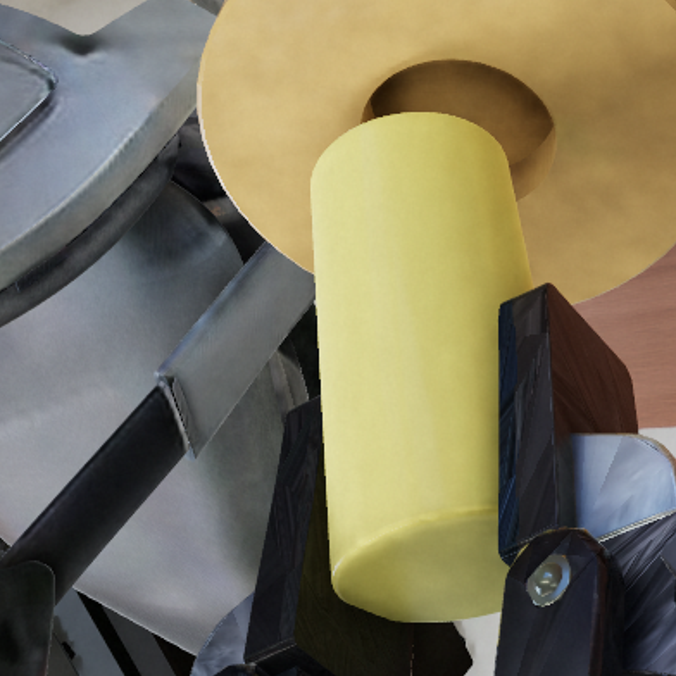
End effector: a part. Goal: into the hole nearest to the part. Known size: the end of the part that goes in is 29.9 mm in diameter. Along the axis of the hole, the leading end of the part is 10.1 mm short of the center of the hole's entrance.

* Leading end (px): [410, 178]
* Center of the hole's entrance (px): [457, 139]
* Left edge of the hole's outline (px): [360, 124]
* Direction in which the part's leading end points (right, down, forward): [-0.14, -0.70, 0.70]
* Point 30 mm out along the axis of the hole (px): [438, 278]
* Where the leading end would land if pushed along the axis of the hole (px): [417, 135]

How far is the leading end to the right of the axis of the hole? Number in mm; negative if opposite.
-6.3

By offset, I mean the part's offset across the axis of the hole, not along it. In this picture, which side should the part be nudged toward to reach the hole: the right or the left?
It should be nudged toward the right.

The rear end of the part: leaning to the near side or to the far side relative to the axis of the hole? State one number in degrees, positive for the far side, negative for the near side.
7

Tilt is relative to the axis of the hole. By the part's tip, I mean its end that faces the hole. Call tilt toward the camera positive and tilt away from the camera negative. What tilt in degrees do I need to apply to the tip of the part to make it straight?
-7°

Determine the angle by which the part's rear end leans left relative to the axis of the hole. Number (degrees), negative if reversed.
-13
